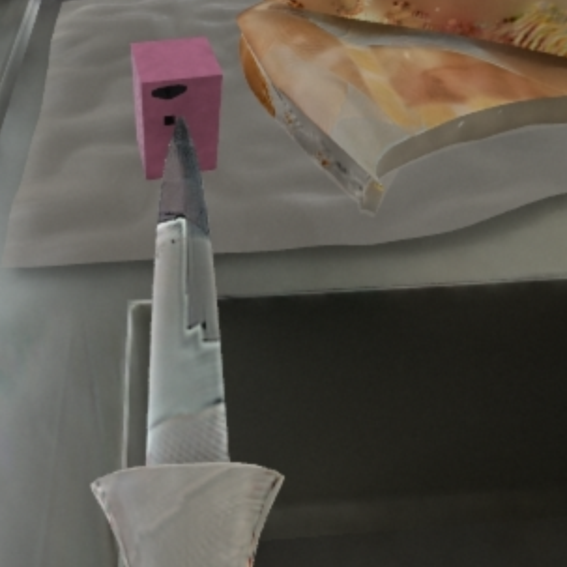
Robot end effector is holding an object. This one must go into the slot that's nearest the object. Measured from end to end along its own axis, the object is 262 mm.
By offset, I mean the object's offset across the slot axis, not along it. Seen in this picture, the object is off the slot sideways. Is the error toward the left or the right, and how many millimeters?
Toward the right, 1.5 mm
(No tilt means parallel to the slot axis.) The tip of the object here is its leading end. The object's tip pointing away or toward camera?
away
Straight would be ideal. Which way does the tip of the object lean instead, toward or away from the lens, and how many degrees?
Away from the lens, 6°
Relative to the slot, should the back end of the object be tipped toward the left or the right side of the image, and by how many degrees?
Toward the right side, 10 degrees
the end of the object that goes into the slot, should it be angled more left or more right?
left
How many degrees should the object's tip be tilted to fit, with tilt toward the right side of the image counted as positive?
-10°
